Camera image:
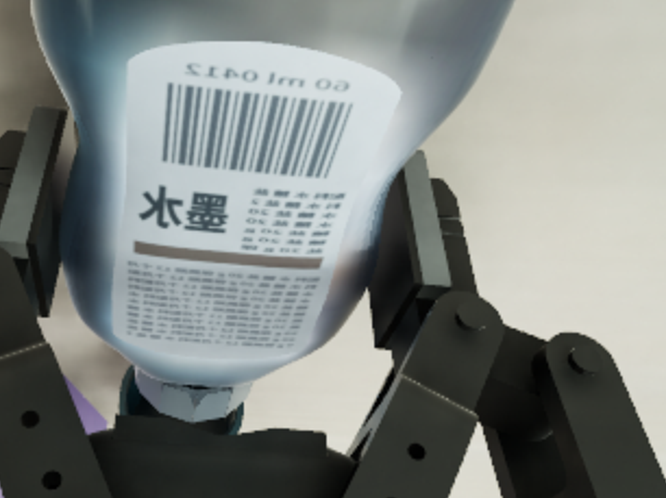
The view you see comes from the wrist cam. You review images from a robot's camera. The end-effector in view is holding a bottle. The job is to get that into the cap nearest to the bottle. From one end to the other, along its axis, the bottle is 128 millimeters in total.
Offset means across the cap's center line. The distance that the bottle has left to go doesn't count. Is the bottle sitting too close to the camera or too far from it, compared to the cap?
Too close
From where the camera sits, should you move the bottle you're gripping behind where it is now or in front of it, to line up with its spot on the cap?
Behind
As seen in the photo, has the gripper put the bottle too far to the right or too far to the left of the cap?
It has put it too far to the right.
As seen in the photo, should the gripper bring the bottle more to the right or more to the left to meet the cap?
It should bring it more to the left.
